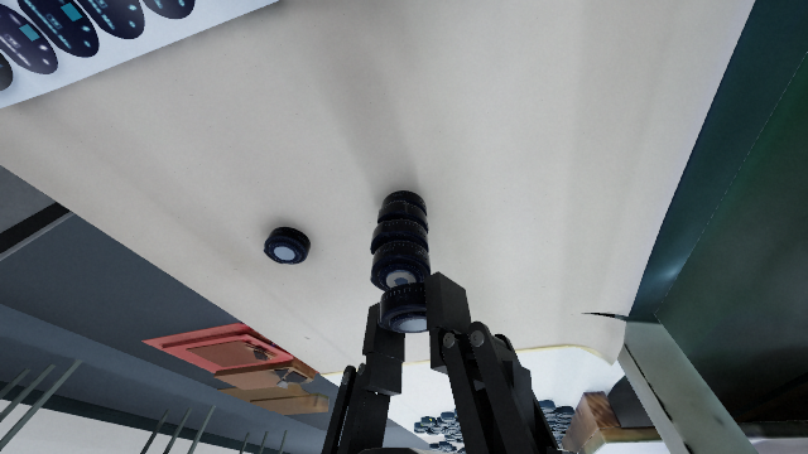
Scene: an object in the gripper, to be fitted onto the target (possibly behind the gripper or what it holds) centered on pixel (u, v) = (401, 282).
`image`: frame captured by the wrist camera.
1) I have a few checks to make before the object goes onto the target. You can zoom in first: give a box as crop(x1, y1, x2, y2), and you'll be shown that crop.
crop(340, 220, 470, 350)
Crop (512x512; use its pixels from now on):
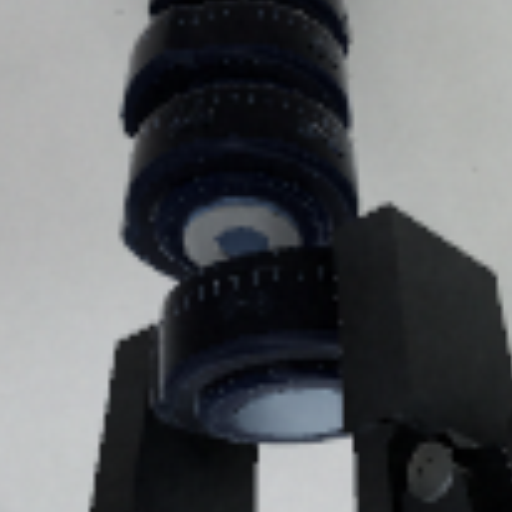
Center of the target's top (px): (241, 244)
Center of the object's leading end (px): (286, 307)
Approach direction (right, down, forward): [0.02, -0.66, 0.75]
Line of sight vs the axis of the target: 54°
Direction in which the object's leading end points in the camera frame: [-0.05, -0.76, 0.64]
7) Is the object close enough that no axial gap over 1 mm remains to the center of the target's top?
No
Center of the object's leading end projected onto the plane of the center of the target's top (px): (285, 235)
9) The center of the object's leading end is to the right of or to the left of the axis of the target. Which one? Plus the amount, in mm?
Right, 5.3 mm
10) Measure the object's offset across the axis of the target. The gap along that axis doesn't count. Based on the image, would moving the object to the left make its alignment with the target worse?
No
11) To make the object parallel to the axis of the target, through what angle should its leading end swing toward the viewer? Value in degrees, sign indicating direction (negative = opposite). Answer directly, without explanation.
-8
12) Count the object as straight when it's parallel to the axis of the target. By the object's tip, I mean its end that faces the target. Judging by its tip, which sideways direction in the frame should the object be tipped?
Right
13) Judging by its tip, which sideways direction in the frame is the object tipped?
Left
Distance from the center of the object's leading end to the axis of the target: 5.6 mm
